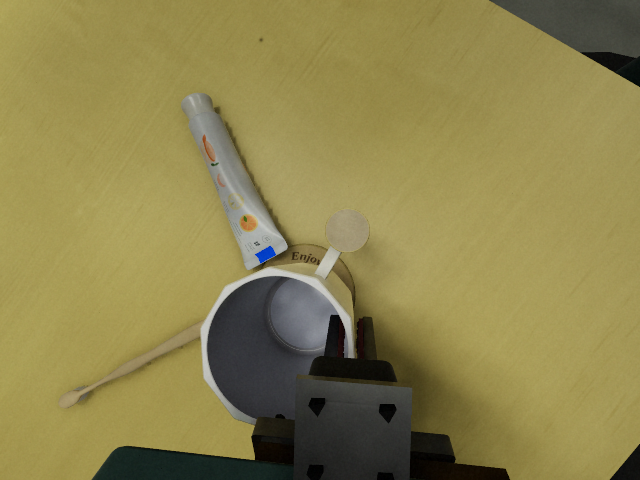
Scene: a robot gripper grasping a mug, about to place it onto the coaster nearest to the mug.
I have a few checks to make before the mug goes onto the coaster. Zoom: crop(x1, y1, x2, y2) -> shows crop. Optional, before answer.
crop(200, 160, 450, 410)
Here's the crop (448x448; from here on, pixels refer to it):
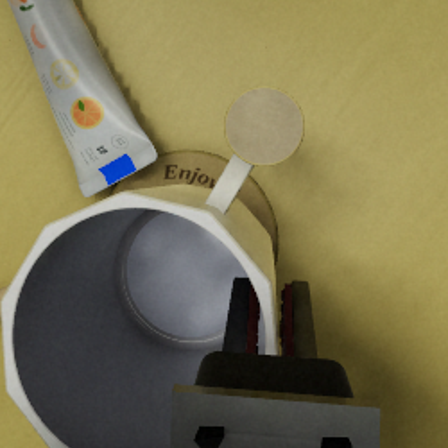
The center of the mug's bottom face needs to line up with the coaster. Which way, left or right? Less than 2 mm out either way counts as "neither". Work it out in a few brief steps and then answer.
Leading end at [191, 269], coaster at [186, 241]
Gap along the axis ≈ 24.5 mm
Pushed straight on, it lands at [198, 260]
Its miss has a component of 12.5 px right
Scale that way ≈ 1.82 px/mm
Offset = 12.5 / 1.82 = 6.9 mm
So: left
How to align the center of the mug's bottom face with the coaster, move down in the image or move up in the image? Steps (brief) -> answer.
Leading end at [191, 269], coaster at [186, 241]
Gap along the axis ≈ 24.5 mm
Pushed straight on, it lands at [198, 260]
Its miss has a component of 18.6 px down in the image
Scale that way ≈ 1.86 px/mm
Offset = 18.6 / 1.86 = 10.0 mm
So: up
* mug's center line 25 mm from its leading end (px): [182, 280]
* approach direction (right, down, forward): [0.12, 0.04, 0.99]
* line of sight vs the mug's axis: 14 degrees
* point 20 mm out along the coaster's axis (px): [179, 247]
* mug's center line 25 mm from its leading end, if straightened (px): [181, 280]
